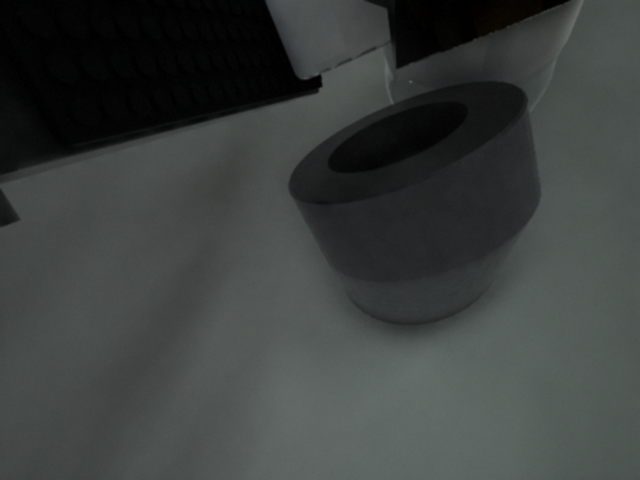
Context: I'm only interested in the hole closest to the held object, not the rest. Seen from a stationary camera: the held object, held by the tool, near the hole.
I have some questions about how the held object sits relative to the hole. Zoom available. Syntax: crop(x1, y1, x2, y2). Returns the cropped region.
crop(270, 0, 570, 300)
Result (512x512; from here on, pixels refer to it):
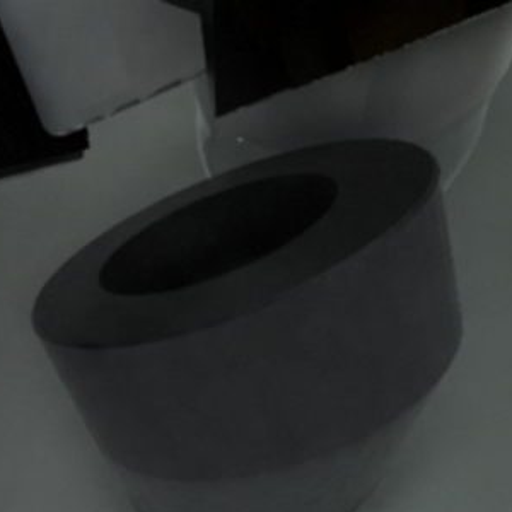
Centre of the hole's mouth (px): (209, 230)
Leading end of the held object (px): (165, 88)
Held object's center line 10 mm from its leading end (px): (138, 4)
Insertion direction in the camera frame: [0.41, 0.78, 0.47]
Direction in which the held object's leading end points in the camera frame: [0.38, 0.83, 0.40]
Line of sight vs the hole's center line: 72°
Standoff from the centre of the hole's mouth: 21 mm
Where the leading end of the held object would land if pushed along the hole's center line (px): (216, 234)
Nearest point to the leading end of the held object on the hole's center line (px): (159, 88)
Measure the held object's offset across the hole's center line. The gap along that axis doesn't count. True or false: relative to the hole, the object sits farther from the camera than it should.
False
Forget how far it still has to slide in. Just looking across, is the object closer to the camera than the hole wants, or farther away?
closer
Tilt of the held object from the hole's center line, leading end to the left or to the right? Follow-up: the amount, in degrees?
Left, 1°
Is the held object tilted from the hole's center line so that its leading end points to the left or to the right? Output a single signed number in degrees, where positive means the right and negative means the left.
-1
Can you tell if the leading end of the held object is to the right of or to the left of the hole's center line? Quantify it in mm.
Right, 1 mm
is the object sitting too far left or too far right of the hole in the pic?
too far right
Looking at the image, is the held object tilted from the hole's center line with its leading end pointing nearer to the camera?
Yes
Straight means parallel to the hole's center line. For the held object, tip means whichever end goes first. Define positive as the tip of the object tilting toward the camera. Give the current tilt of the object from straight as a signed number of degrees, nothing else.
5
